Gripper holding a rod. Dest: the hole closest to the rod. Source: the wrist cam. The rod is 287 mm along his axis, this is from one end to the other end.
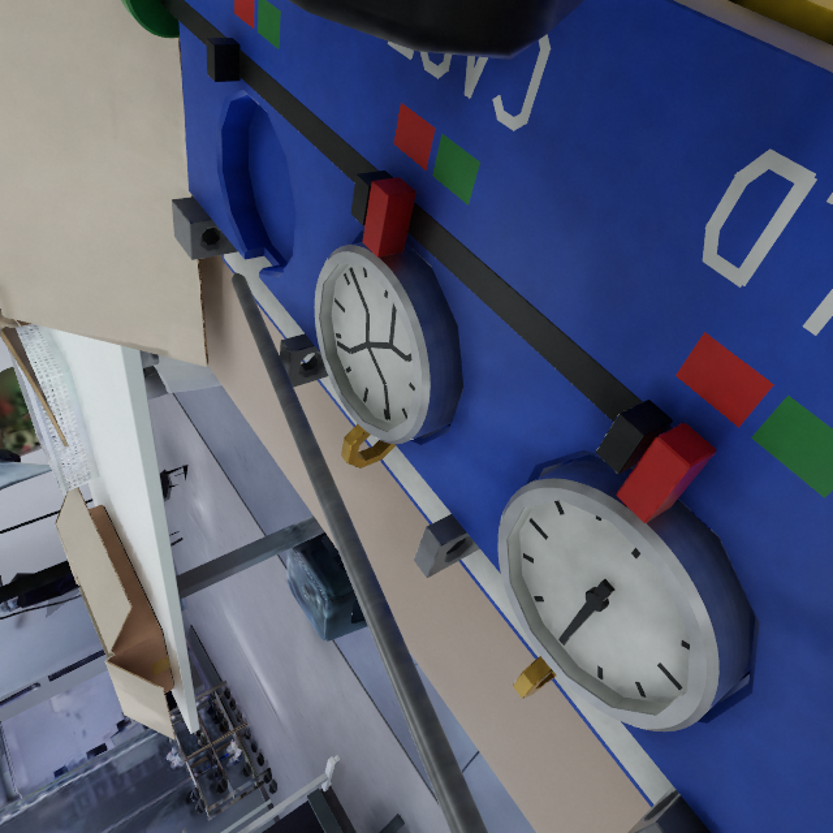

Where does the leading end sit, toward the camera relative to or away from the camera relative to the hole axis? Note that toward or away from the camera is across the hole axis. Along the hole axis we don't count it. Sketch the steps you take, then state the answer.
Leading end at (236, 274), hole at (212, 238)
Gap along the axis ≈ 12.4 mm
Pushed straight in, it lands at (221, 255)
Its miss has a component of 19.0 px away from the camera
Scale that way ≈ 2.34 px/mm
Offset = 19.0 / 2.34 = 8.1 mm
So: Away
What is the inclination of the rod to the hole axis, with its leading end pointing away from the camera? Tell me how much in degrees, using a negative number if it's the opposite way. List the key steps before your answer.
If it were straight, the rod would be seen about 42° from end-on
It's seen about 26° from end-on
Its back end leans 42 - 26 = 16° toward the camera, so its leading end points away from the camera
So: 16
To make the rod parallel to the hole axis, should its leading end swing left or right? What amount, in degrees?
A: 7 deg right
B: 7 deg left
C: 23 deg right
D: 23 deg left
B
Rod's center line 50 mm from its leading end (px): (266, 347)
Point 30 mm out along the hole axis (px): (251, 286)
